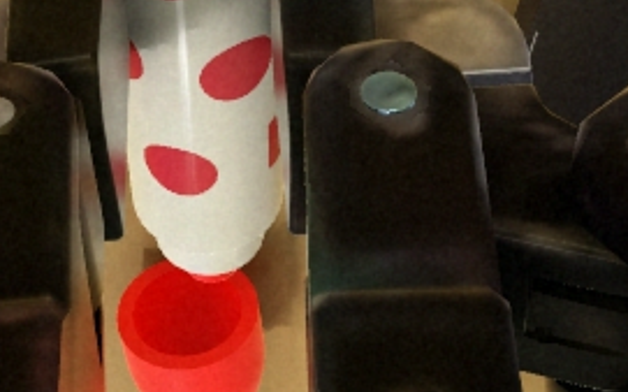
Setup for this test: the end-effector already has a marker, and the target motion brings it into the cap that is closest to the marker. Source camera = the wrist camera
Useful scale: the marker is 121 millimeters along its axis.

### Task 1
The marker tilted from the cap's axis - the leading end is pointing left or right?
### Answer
Left
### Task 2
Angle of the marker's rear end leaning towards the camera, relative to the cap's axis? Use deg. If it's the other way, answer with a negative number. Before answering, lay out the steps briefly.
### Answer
If it were straight, the marker would be seen about 39° from end-on
It's seen about 32° from end-on
Its rear end leans 39 - 32 = 7° closer to the camera, so its leading end points farther from the camera
Final answer: 7
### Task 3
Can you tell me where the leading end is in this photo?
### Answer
(211, 264)
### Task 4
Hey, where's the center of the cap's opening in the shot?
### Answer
(187, 311)
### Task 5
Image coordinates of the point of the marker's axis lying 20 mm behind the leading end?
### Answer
(206, 166)
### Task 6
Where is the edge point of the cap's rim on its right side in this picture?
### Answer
(241, 300)
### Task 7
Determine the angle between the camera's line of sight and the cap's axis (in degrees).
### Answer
38
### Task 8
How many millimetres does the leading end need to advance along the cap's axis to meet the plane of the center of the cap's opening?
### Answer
6.6 mm
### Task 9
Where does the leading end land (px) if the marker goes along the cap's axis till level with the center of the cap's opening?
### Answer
(218, 298)
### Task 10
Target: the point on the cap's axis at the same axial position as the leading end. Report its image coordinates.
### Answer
(179, 277)
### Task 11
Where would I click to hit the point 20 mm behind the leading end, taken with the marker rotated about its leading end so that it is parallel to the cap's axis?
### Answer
(190, 151)
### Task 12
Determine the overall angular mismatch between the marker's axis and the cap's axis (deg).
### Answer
8
